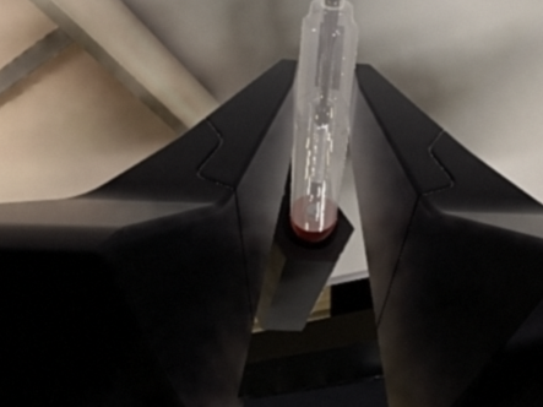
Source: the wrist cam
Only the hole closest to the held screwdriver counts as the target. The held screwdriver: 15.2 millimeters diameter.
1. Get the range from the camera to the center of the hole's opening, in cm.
13.9 cm
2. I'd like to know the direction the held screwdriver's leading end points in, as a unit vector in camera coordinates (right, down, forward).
[-0.10, 0.76, 0.65]
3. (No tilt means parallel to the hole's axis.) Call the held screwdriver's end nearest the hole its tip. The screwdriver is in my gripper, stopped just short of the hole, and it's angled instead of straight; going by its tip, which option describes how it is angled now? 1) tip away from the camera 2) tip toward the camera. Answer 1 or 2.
1
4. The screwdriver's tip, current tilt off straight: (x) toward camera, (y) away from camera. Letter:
y
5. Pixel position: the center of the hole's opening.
[310, 223]
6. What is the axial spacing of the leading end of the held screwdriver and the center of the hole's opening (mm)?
2.7
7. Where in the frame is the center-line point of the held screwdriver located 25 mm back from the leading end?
[316, 177]
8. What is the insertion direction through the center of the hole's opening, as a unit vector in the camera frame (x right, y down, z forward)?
[-0.27, 0.73, 0.63]
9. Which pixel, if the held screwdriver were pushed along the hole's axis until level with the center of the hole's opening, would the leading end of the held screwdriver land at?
[310, 232]
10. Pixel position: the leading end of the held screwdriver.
[312, 227]
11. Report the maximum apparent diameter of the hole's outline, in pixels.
57
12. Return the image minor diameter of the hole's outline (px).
47
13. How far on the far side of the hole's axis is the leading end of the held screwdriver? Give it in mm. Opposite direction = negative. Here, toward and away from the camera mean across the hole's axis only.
-3.2
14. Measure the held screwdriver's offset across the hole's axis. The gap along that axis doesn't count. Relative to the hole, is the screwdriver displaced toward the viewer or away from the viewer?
Toward the viewer
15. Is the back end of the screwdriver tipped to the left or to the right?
left
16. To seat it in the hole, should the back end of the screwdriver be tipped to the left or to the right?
right
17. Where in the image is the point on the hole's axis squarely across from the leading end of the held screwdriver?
[312, 219]
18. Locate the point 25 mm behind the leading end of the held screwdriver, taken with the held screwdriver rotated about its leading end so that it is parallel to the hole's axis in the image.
[331, 179]
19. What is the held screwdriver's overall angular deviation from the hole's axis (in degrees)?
10
